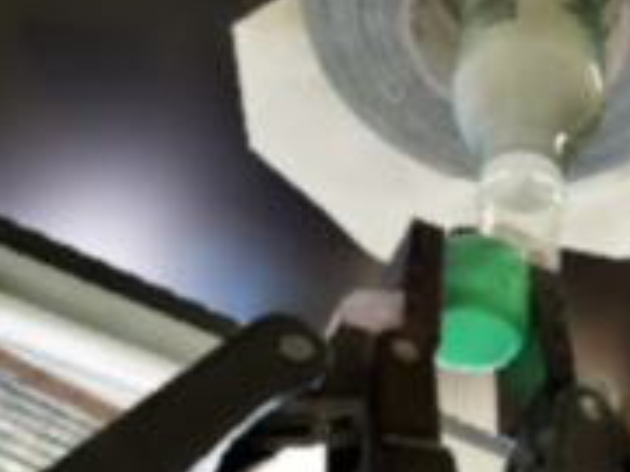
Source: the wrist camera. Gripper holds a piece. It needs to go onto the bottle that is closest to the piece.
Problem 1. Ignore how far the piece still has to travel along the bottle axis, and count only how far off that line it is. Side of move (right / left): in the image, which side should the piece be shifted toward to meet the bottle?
Right
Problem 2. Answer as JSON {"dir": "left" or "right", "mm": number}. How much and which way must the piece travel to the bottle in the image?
{"dir": "right", "mm": 10}
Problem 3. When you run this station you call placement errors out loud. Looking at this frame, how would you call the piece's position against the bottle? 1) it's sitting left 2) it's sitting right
1
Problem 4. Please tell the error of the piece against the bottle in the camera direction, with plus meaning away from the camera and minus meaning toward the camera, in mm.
-4 mm
